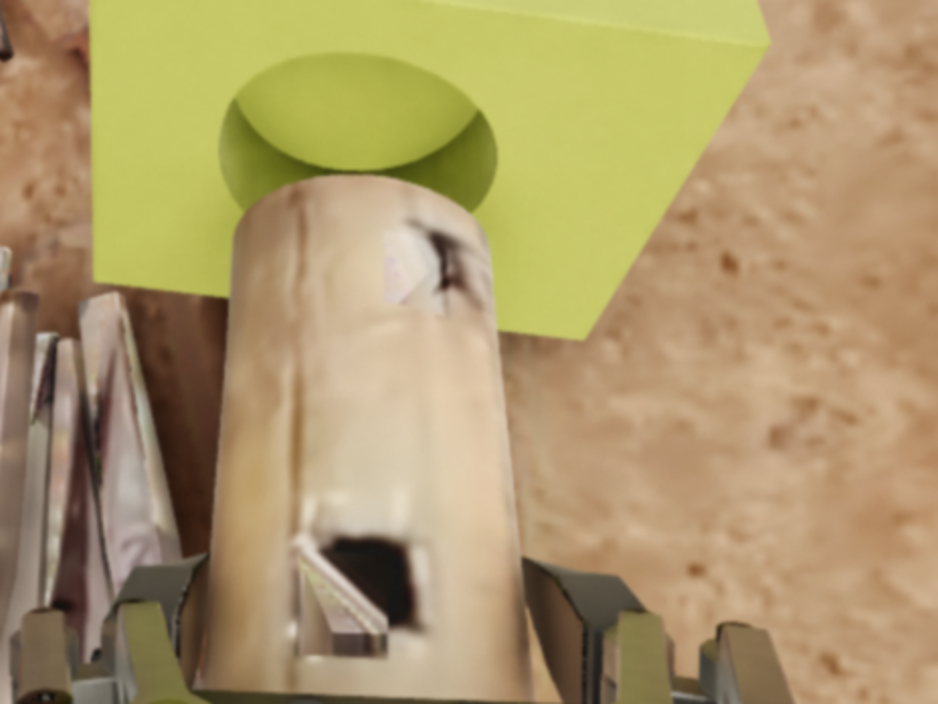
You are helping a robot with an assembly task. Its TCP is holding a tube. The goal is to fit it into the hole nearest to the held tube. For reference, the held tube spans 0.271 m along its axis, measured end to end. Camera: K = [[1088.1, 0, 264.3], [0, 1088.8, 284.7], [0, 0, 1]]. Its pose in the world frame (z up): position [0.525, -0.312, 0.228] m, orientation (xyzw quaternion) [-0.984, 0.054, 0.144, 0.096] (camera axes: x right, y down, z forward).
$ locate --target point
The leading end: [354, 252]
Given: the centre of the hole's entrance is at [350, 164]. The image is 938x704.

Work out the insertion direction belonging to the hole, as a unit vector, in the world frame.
[0.00, 0.89, -0.45]

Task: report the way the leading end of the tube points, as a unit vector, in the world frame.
[0.00, 0.92, -0.39]

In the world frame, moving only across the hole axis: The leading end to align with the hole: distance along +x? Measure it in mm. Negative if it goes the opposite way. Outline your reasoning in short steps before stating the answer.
Move right ≈ -1.4 mm, along [0.97, -0.11, -0.22]
Move to the far side ≈ -26.4 mm, along [-0.25, -0.44, -0.87]
x: -1.4 × 0.97 + -26.4 × -0.25 = 5.2 mm
So: 5.2

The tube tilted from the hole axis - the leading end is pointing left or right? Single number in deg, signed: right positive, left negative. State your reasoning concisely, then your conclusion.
Leading end at [354, 252]
50 mm back along its center line: [355, 437]
If it were straight, that would be at [351, 430]
The difference has a component of 4.1 px right
At about 4.56 px/mm, that's 4.1 / 4.56 = 0.9 mm
Its rear end leans asin(0.9 / 50) = 1° that way, so its leading end points left
So: -1

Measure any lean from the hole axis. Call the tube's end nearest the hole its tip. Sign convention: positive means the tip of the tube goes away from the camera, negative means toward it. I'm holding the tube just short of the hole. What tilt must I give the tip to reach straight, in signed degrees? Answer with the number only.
4

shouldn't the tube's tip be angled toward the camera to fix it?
no

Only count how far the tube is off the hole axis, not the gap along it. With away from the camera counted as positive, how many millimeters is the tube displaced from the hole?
26.4 mm

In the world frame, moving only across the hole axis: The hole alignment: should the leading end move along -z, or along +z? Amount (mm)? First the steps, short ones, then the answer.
Move right ≈ -1.4 mm, along [0.97, -0.11, -0.22]
Move to the far side ≈ -26.4 mm, along [-0.25, -0.44, -0.87]
z: -1.4 × -0.22 + -26.4 × -0.87 = 23.3 mm
So: 23.3 mm +z

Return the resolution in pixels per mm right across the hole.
4.4

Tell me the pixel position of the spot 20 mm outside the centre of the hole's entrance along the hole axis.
[348, 230]

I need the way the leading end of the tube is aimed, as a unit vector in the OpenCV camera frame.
[0.04, -0.83, 0.55]

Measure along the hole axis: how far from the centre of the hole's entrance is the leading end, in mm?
4.6 mm

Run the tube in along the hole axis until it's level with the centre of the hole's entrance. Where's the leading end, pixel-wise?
[354, 238]
